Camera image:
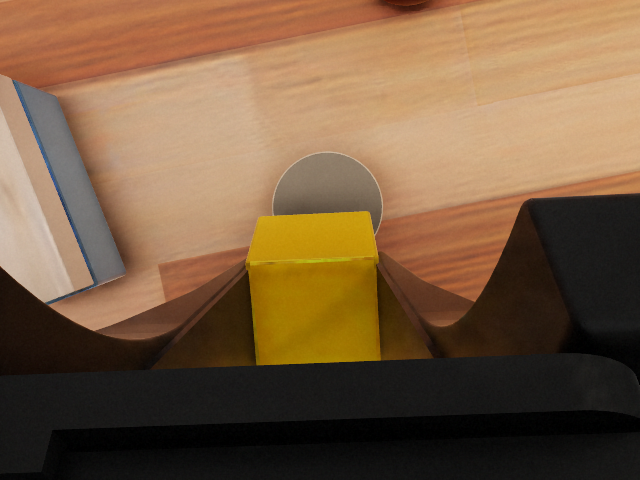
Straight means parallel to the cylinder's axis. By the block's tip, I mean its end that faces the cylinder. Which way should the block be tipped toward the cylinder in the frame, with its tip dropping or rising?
dropping

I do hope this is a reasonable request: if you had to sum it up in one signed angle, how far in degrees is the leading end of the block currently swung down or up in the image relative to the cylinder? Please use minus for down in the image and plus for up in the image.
+18°

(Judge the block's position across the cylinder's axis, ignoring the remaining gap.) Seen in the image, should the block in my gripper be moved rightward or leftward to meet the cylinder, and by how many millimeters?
Rightward, 2.8 mm

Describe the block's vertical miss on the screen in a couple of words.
Too far down

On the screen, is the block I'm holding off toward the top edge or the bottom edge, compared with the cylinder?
bottom

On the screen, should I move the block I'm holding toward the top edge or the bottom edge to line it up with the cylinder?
top
